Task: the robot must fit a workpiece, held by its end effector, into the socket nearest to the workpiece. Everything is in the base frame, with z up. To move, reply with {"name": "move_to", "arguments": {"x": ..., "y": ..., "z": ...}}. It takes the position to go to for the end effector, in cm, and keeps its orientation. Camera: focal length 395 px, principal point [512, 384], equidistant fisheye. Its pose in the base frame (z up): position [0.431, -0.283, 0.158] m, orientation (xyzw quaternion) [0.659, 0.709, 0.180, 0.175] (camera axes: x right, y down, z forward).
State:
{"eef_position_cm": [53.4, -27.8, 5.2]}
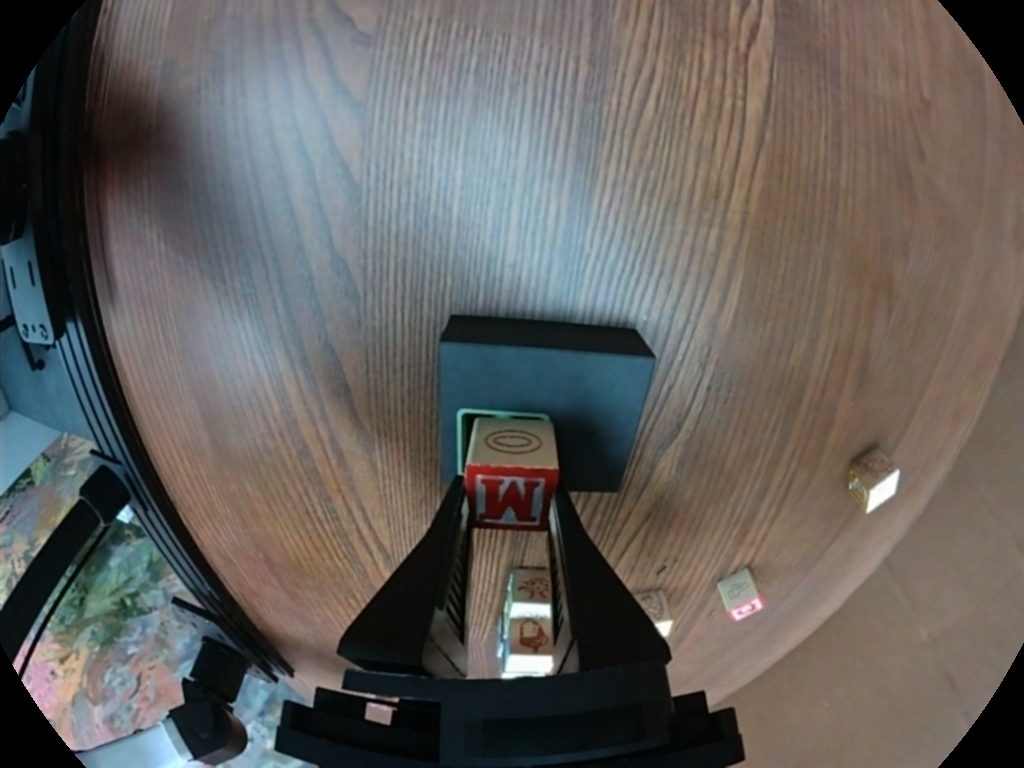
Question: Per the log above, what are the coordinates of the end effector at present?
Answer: [53.4, -27.8, 5.2]
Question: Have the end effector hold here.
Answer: {"name": "move_to", "arguments": {"x": 53.4, "y": -27.8, "z": 5.2}}
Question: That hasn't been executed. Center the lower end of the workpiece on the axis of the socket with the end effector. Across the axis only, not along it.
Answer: {"name": "move_to", "arguments": {"x": 53.4, "y": -28.3, "z": 5.2}}
